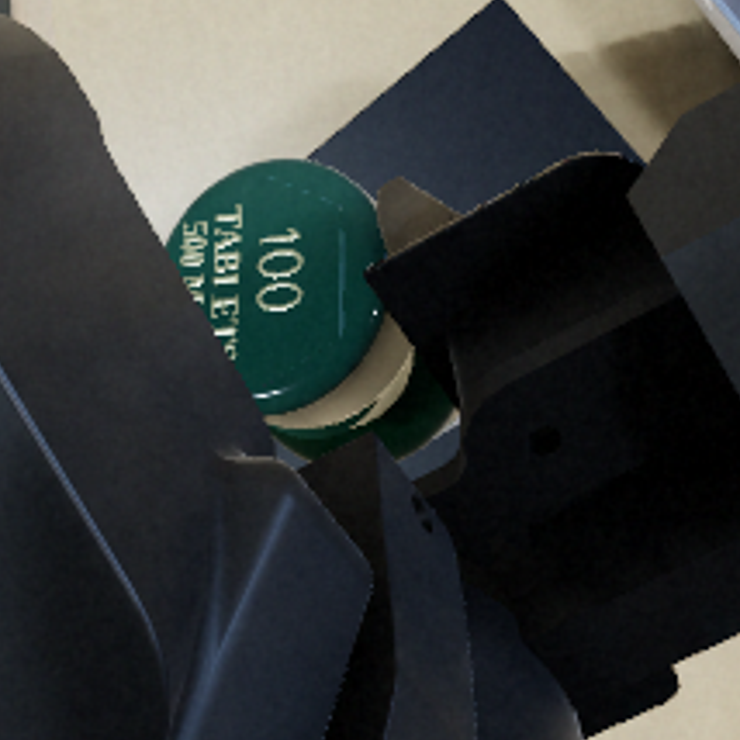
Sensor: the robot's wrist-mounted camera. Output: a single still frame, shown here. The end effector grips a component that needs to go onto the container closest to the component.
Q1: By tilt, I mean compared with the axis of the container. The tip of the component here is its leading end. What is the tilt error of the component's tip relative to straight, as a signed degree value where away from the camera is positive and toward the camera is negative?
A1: -5°

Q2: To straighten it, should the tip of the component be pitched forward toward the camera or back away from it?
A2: The tip should be pitched back away from the camera.

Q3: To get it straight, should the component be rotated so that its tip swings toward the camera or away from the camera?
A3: Away from the camera

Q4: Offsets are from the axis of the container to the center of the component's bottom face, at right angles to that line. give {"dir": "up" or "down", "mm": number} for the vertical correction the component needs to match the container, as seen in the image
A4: {"dir": "down", "mm": 8}

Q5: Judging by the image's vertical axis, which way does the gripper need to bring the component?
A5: Down

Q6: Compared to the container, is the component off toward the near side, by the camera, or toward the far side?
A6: Toward the near side, 12 mm.

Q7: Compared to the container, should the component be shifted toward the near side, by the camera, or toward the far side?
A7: Toward the far side, 12 mm.

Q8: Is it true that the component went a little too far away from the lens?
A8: No

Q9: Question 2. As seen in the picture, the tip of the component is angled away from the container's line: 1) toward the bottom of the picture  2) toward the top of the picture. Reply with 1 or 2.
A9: 1

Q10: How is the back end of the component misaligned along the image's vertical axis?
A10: Tilted up
